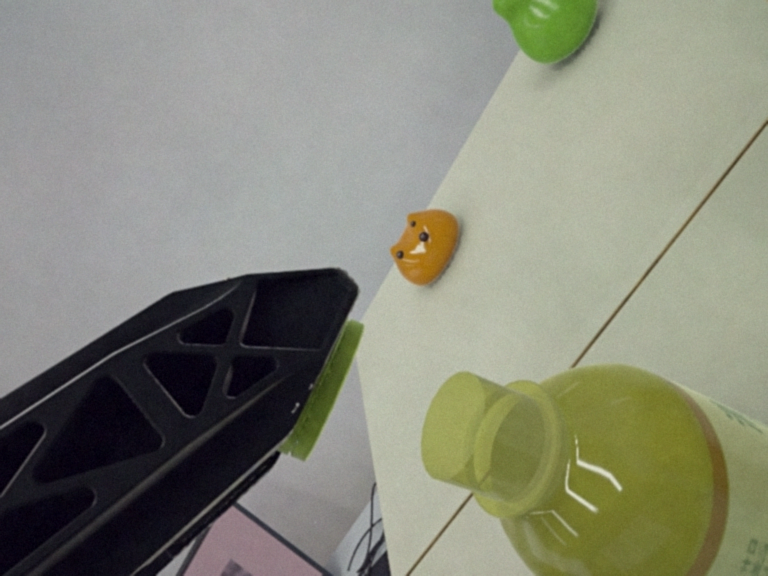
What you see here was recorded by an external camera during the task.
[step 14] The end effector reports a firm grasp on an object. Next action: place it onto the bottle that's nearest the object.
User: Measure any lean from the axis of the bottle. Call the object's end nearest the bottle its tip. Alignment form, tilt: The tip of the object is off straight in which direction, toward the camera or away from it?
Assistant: The tip is off straight by 15° toward the camera.

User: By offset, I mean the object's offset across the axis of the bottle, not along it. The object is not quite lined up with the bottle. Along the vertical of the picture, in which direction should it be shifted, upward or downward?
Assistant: Upward

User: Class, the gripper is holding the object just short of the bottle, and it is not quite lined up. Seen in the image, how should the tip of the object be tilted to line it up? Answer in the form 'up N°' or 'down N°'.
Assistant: up 4°
